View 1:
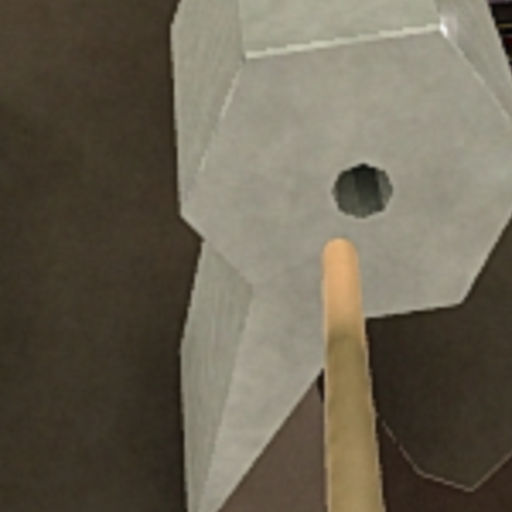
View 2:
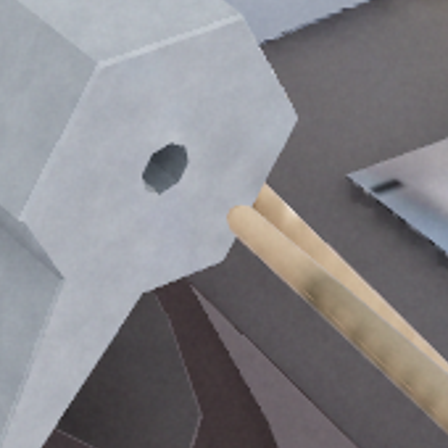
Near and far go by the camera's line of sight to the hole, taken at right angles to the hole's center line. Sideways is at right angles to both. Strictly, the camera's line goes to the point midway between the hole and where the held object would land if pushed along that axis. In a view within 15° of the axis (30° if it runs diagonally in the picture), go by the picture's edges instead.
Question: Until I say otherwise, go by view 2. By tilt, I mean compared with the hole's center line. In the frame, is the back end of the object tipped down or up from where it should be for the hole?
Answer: down
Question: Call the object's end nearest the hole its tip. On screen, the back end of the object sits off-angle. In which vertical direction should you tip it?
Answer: Up
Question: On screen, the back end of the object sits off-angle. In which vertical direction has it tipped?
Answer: Down
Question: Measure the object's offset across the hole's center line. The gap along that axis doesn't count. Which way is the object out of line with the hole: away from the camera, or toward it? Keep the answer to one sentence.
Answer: It is out of line toward the camera.
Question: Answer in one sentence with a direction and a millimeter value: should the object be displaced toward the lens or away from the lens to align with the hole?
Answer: It should be displaced 6 mm away from the lens.
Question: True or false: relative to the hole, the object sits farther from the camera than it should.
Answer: False
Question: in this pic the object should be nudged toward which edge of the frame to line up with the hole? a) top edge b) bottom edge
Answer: b
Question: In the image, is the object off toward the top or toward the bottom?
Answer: Top
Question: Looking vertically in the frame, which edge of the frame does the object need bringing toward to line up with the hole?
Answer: The bottom edge
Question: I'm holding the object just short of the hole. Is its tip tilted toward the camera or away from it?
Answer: Away from the camera.
